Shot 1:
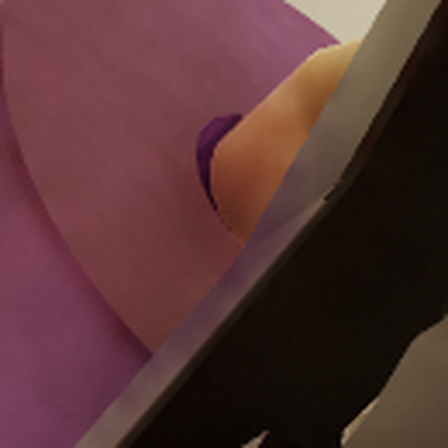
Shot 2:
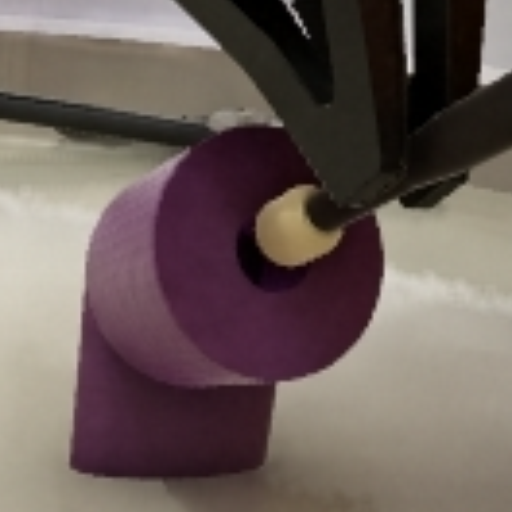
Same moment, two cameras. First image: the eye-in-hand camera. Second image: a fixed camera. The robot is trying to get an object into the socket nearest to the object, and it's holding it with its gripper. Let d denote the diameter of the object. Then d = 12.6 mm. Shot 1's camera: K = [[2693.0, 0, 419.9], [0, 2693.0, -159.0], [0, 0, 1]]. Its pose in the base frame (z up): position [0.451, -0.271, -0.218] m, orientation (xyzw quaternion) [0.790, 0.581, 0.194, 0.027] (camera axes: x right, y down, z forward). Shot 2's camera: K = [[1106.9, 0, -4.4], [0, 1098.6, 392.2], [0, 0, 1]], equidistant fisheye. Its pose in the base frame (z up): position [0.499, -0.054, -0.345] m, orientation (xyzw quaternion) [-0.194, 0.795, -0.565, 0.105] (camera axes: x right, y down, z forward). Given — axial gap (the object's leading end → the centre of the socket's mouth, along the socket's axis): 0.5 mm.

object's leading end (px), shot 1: (274,217)
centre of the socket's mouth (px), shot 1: (286,205)
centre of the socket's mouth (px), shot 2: (274,250)
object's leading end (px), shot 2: (282,235)
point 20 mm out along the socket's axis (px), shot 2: (326,234)
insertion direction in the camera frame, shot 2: [-0.21, 0.02, 0.98]
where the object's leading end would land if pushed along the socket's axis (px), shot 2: (281,235)
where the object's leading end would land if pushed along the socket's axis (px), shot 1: (269,222)
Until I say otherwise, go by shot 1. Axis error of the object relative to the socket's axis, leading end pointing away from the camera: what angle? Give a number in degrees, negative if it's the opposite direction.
6.3
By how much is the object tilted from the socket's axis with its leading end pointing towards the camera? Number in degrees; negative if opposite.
-6.3
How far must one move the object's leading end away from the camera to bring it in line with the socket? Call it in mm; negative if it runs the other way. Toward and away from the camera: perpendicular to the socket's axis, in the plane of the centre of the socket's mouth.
3.2
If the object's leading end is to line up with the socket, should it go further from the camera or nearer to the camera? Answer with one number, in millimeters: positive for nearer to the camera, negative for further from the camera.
-3.2
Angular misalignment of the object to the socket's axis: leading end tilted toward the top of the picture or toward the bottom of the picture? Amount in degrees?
up, 1.3°
